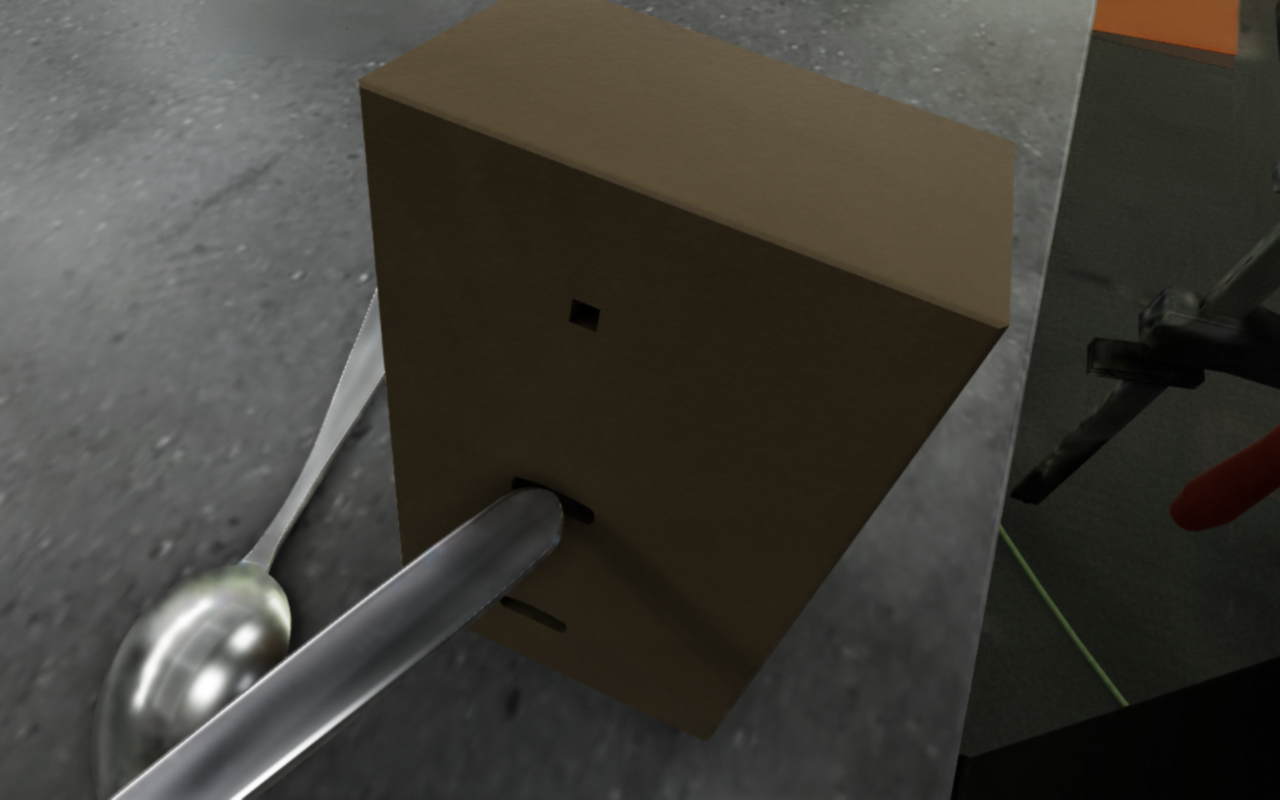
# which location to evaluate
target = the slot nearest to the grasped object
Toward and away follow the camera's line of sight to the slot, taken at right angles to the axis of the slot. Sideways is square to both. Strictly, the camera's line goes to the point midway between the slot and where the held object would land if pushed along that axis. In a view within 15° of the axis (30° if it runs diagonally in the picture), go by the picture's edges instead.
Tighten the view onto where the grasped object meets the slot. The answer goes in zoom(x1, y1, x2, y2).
zoom(260, 350, 630, 720)
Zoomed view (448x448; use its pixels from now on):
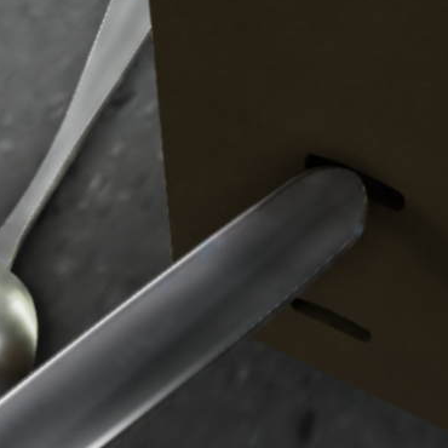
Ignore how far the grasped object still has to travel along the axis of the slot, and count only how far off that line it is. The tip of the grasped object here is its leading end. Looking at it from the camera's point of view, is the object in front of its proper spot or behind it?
front
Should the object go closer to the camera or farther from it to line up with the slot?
Farther
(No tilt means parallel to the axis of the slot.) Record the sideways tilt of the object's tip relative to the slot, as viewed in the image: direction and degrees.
Right, 19°
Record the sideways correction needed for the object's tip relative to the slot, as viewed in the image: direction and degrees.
Left, 19°
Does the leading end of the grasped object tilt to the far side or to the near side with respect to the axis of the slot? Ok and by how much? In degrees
near side, 15 degrees
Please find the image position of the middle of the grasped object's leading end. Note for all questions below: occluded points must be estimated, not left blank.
[357, 178]
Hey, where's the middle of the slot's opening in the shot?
[354, 180]
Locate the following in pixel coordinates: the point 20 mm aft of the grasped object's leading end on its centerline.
[214, 295]
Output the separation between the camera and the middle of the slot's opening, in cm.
10.8 cm
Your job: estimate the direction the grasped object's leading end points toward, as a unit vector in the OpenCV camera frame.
[0.70, -0.55, 0.46]
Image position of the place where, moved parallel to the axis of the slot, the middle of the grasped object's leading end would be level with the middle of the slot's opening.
[362, 171]
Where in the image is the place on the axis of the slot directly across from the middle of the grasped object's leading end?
[350, 187]
